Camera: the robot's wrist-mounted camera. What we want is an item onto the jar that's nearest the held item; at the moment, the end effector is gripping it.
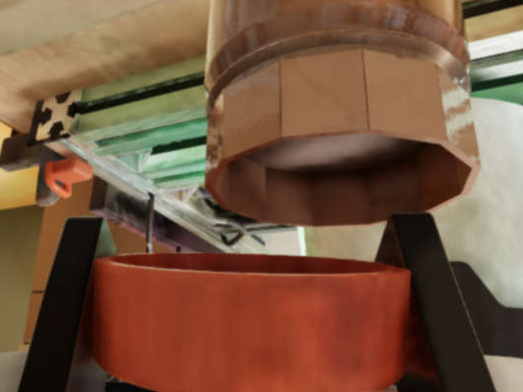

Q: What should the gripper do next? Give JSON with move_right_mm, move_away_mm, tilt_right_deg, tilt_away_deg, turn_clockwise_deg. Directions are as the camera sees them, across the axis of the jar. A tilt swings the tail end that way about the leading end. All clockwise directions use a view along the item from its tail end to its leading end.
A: {"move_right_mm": 16.5, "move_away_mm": 0.3, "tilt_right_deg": 2, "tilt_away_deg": -17, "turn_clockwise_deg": 0}
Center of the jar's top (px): (334, 190)
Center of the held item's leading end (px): (248, 260)
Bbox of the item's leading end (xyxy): [94, 251, 411, 275]
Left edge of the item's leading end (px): (104, 255)
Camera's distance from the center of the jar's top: 10.2 cm
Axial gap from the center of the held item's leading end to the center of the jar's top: 13.9 mm
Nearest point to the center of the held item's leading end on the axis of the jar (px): (338, 261)
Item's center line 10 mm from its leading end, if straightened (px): (247, 314)
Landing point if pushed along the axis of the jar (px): (249, 191)
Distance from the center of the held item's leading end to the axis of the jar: 16.5 mm
